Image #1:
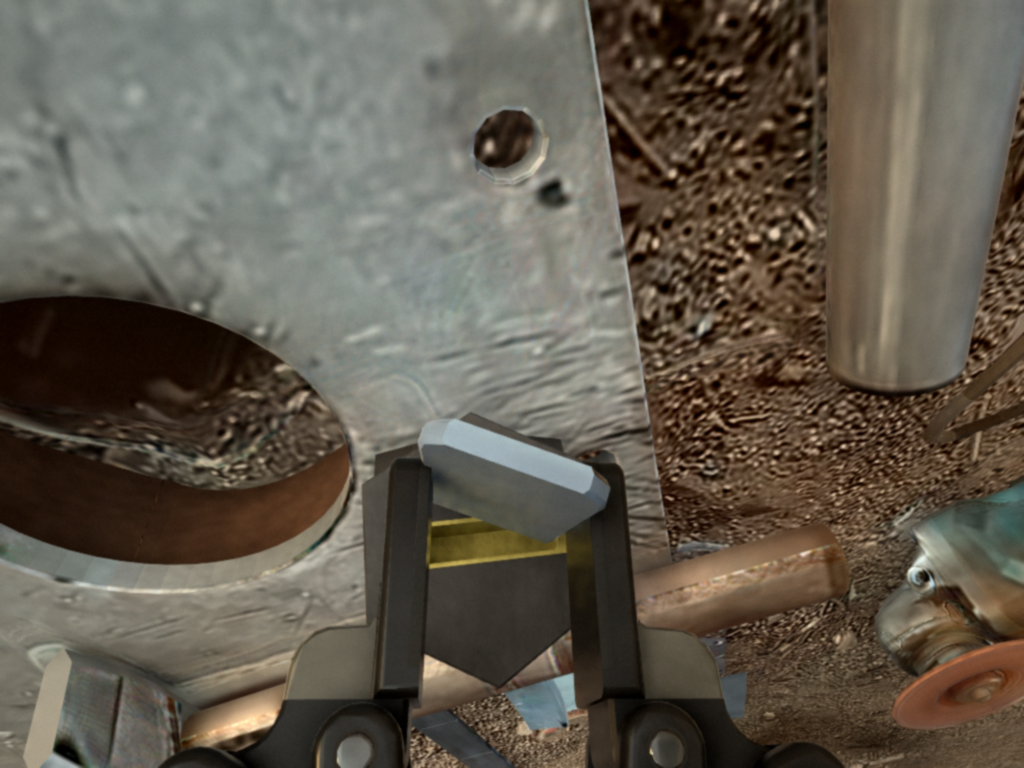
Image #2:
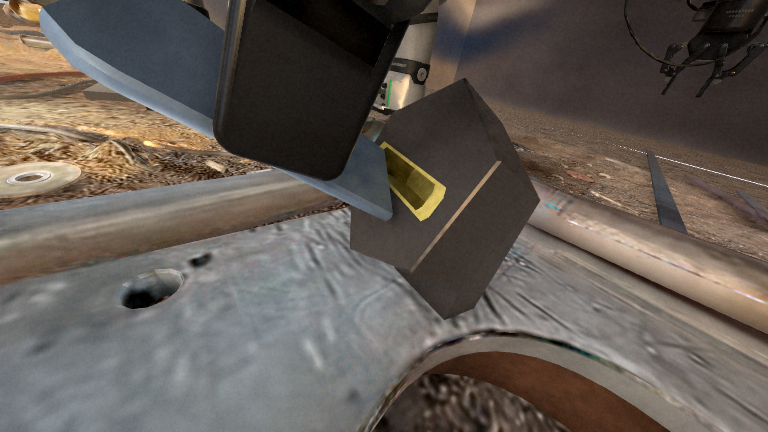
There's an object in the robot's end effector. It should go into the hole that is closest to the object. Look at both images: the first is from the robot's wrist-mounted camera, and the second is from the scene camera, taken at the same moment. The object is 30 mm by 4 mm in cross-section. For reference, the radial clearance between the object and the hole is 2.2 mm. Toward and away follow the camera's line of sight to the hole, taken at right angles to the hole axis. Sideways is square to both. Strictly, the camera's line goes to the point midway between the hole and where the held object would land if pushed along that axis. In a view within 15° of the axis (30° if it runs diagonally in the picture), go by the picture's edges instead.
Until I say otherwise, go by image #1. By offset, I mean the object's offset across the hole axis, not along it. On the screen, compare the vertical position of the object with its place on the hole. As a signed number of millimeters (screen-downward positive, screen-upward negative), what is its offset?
-5.3 mm

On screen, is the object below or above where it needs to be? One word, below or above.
above

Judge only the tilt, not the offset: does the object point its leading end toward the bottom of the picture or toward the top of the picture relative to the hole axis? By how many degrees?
up, 3.7°

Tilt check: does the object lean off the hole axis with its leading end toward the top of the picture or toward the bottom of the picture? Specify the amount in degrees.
up, 3.7°
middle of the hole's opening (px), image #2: (399, 173)
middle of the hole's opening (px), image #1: (484, 539)
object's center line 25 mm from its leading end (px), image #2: (314, 138)
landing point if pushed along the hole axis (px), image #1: (491, 516)
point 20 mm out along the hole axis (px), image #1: (488, 523)
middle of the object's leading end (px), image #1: (492, 514)
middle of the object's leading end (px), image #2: (383, 181)

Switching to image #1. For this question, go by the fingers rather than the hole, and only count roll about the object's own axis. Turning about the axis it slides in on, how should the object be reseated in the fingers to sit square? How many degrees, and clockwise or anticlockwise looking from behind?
18.2 degrees anticlockwise

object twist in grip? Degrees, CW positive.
+18.2°
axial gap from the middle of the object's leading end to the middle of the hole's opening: 1.6 mm

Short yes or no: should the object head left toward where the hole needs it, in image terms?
Yes

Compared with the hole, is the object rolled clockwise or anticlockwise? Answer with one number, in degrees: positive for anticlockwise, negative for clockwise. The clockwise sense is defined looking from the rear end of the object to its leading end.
-25.5

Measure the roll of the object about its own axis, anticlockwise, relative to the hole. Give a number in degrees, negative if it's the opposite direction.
-25.5
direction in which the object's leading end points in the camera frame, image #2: [0.71, 0.35, 0.60]

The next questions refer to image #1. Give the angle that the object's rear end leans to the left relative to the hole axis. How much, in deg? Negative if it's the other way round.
0.0

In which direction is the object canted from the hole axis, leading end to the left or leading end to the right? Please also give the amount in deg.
0.0°
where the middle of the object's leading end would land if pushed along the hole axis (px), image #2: (387, 183)
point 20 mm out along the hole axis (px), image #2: (344, 141)
